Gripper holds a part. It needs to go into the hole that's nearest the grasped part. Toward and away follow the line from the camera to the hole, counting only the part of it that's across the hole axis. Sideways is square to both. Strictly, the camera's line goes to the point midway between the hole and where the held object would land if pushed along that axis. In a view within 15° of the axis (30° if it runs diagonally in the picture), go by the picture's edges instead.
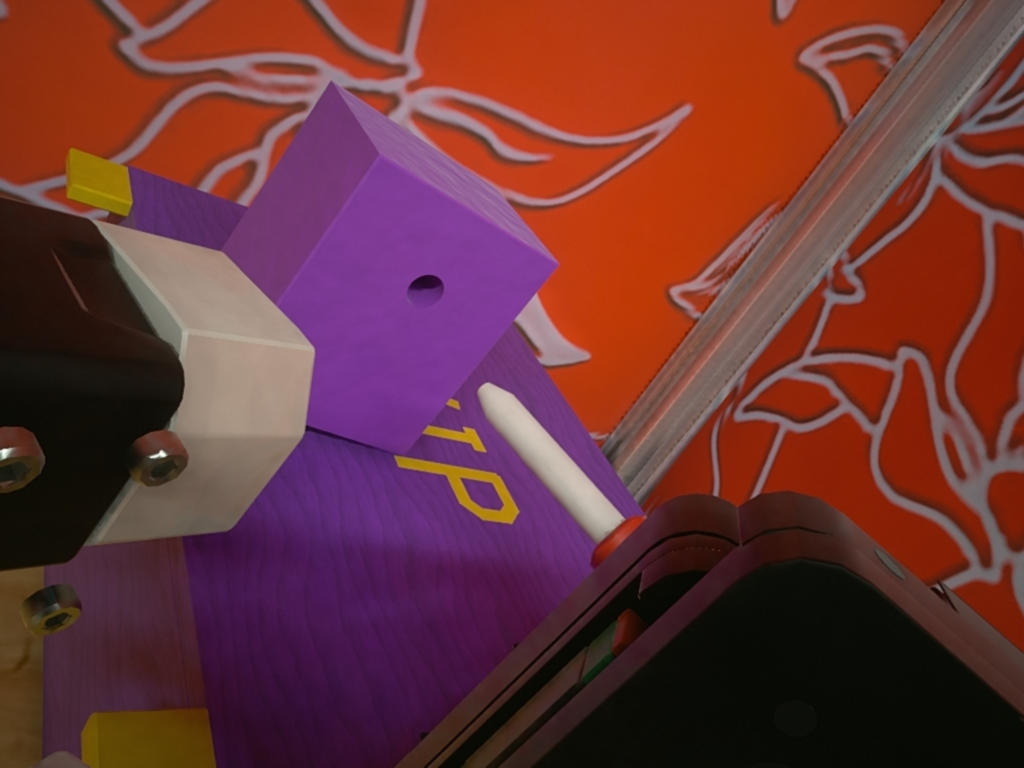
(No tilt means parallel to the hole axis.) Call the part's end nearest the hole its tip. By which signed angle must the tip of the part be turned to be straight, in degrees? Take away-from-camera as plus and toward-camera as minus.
+23°
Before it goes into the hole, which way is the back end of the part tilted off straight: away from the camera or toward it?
The back end is tilted 23° away from the camera.
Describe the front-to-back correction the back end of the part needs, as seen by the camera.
Leaning toward the camera
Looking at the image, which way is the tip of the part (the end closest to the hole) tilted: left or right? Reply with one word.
left
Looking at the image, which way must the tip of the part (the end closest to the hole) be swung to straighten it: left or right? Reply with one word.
right
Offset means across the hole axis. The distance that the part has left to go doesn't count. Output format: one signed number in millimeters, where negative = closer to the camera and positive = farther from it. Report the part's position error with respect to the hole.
7.4
